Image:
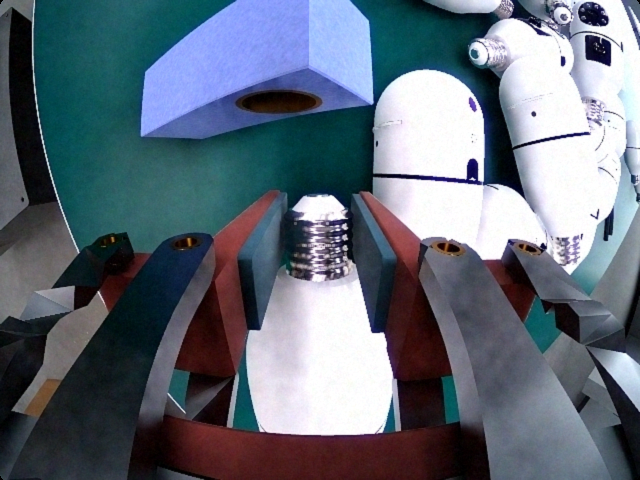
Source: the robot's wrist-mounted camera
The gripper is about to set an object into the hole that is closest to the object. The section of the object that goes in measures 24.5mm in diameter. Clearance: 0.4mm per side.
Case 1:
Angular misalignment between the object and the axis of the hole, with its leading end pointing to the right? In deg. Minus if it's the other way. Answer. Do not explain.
0
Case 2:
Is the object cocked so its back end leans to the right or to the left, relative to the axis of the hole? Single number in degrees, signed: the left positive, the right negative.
0
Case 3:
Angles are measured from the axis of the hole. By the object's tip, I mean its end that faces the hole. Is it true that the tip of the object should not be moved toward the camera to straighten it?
Yes
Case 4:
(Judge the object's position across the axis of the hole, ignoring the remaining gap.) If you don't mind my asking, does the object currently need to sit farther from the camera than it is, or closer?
closer
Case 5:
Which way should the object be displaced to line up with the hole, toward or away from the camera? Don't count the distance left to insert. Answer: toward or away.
toward
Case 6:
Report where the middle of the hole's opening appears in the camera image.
[278, 103]
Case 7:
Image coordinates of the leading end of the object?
[318, 194]
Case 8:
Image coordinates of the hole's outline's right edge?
[316, 102]
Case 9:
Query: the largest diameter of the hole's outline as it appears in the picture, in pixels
74
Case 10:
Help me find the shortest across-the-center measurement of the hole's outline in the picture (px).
20
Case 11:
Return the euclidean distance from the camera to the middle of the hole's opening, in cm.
9.7 cm
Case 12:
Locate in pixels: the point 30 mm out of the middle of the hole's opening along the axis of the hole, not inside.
[279, 189]
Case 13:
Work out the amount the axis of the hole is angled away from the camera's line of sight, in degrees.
74
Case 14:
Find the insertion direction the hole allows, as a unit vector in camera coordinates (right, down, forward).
[-0.01, -0.98, -0.21]
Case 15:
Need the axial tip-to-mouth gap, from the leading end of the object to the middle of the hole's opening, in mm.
32.0
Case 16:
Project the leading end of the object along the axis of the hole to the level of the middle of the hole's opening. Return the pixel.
[317, 104]
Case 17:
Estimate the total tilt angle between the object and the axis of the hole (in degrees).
2
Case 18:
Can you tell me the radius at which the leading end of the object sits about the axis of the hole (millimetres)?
13.5
